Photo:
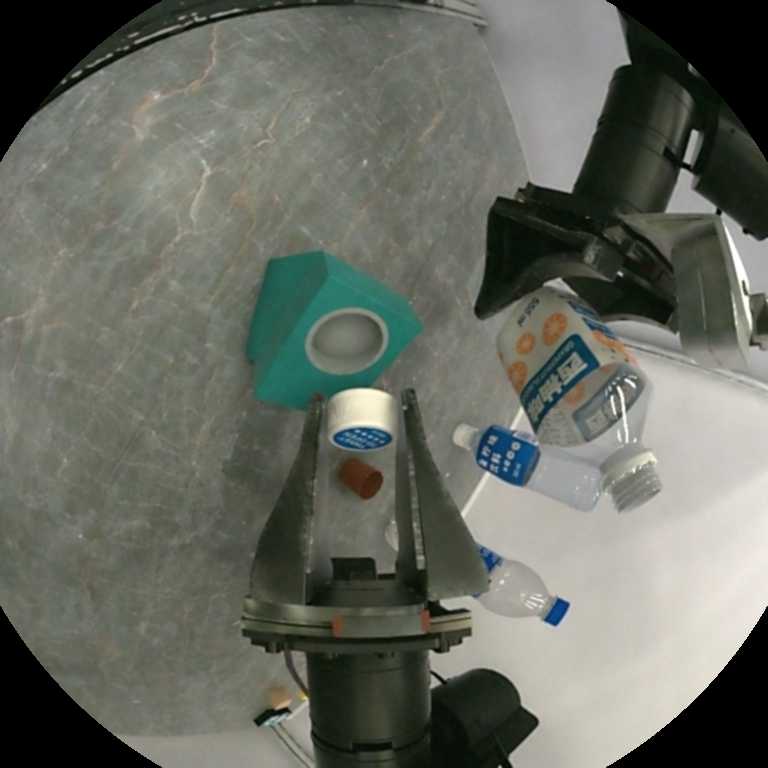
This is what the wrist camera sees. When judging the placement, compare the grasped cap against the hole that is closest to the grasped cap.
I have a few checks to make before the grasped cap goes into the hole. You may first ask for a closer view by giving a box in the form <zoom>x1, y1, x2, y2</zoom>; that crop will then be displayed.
<zoom>240, 260, 470, 490</zoom>
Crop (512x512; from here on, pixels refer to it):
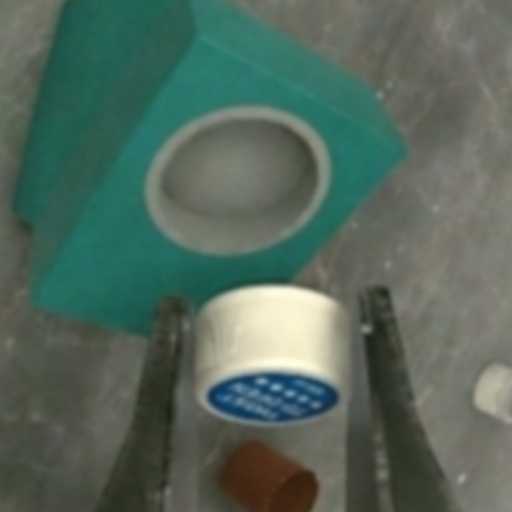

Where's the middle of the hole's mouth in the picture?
(239, 186)

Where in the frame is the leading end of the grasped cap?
(273, 326)

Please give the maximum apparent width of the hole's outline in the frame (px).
163

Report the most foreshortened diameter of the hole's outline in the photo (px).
126

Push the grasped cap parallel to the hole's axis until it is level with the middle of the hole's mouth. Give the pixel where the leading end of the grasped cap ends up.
(250, 242)

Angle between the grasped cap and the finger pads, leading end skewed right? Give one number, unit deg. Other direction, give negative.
0

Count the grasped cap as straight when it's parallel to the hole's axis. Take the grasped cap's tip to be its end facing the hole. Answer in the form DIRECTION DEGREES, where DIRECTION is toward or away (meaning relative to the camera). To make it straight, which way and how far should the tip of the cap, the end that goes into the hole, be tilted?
away 9

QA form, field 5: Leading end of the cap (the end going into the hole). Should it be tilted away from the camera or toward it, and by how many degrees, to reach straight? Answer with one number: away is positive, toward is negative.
9°

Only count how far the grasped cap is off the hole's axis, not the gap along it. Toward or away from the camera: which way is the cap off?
Away from the camera

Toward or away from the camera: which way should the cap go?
Toward the camera

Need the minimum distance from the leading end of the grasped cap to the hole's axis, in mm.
16.2
